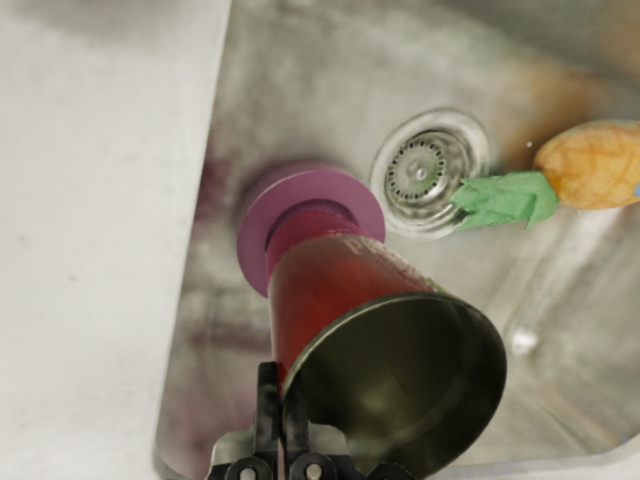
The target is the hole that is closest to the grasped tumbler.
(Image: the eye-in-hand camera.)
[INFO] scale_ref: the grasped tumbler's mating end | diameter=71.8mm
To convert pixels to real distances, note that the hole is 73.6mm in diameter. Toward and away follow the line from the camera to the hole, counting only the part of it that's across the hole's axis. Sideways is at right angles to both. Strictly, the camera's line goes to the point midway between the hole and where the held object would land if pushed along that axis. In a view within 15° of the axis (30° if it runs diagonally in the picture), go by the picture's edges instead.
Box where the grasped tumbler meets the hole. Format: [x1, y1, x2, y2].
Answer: [210, 90, 580, 460]
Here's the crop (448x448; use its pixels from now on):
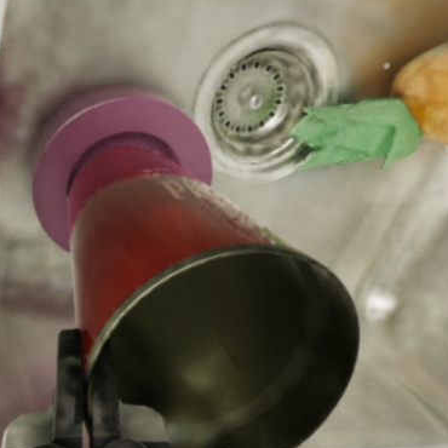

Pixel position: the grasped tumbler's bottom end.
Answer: [126, 201]

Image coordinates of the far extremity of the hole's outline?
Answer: [148, 230]

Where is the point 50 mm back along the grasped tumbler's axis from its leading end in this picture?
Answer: [149, 240]

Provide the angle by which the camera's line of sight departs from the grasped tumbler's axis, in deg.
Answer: 26 deg

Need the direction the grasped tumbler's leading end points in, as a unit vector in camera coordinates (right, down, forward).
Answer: [-0.23, -0.33, 0.91]

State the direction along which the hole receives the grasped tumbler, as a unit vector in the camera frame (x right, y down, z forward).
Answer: [-0.26, -0.44, 0.86]

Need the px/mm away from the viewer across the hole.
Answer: 1.4

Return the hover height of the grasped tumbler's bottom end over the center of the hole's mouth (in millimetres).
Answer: 17.0 mm

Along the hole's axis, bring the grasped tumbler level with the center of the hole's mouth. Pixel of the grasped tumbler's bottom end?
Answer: [120, 188]

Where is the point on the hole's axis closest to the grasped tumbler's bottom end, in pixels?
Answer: [133, 200]

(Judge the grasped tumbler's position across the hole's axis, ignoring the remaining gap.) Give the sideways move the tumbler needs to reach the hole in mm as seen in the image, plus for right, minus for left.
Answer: +3.9 mm

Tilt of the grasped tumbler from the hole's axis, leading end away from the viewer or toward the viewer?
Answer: Away
